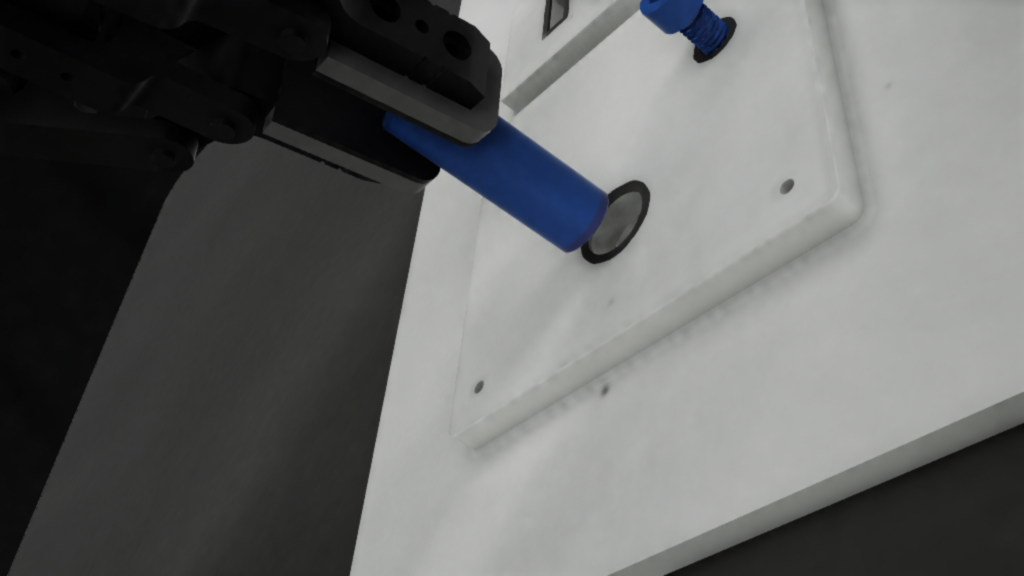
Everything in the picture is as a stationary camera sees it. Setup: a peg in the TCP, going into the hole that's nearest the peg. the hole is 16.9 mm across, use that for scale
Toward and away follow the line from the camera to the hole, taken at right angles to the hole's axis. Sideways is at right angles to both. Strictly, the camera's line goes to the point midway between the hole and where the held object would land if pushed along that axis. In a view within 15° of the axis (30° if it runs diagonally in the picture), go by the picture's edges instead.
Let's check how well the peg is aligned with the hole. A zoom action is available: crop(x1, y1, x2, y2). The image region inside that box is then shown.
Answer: crop(450, 70, 710, 330)
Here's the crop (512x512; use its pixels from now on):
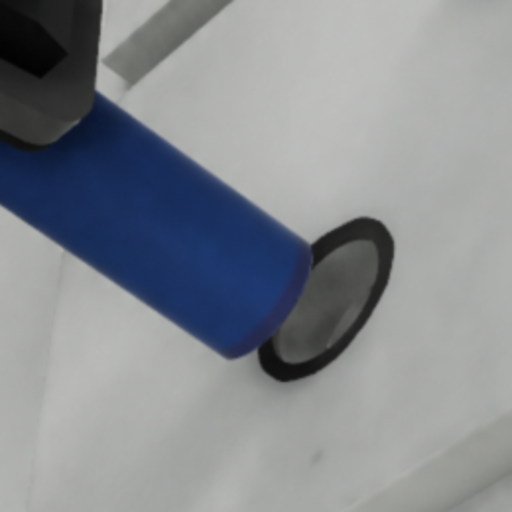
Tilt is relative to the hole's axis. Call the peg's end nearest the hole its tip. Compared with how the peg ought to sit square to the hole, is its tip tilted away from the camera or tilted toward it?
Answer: Toward it
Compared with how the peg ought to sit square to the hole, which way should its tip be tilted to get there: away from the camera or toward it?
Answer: Away from the camera
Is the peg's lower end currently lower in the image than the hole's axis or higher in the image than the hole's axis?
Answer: lower
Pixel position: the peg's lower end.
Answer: (268, 301)
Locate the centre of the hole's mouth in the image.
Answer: (324, 298)
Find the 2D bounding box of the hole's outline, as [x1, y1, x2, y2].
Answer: [272, 235, 377, 363]
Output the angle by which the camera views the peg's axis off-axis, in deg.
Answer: 69.0
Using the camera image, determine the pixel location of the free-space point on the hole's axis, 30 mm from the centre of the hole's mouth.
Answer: (129, 157)
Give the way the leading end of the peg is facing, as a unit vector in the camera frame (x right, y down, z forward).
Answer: [0.78, 0.52, 0.34]
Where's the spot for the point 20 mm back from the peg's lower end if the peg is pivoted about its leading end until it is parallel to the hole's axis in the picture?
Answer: (136, 207)
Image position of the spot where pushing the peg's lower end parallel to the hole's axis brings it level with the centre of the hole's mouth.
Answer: (308, 330)
